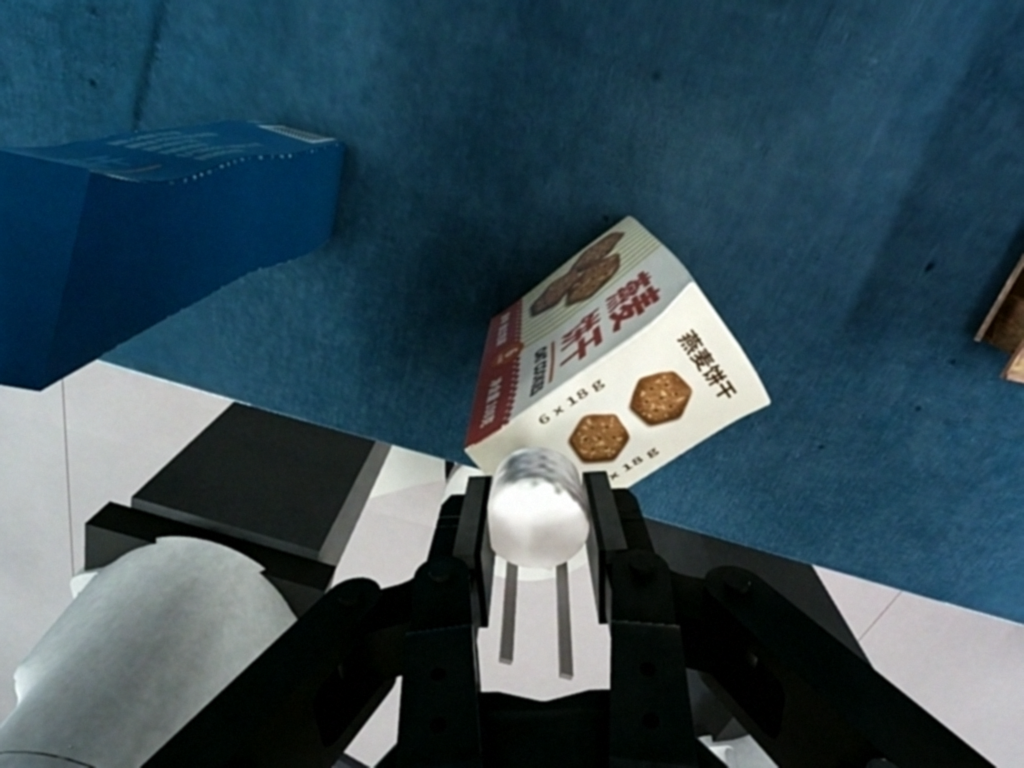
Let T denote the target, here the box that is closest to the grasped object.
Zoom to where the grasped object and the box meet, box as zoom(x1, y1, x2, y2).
zoom(390, 280, 730, 620)
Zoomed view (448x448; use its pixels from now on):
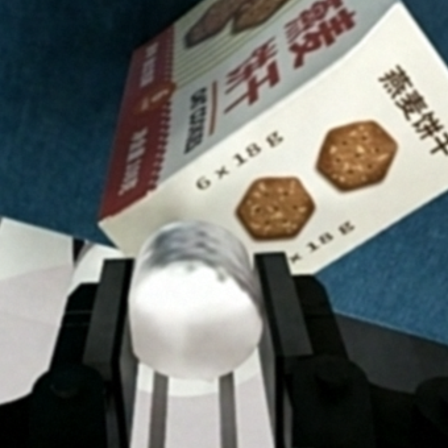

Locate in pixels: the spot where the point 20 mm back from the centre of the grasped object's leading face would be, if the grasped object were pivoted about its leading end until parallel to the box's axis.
(193, 325)

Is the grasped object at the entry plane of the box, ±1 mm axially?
no

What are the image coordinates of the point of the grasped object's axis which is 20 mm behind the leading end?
(191, 325)

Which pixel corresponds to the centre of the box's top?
(254, 224)

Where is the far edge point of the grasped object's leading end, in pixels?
(197, 312)

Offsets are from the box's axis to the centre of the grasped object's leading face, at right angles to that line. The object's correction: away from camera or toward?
Away from the camera.

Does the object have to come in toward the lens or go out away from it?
out

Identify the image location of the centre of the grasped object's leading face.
(194, 266)

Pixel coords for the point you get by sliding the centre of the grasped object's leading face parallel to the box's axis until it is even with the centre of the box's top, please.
(195, 198)
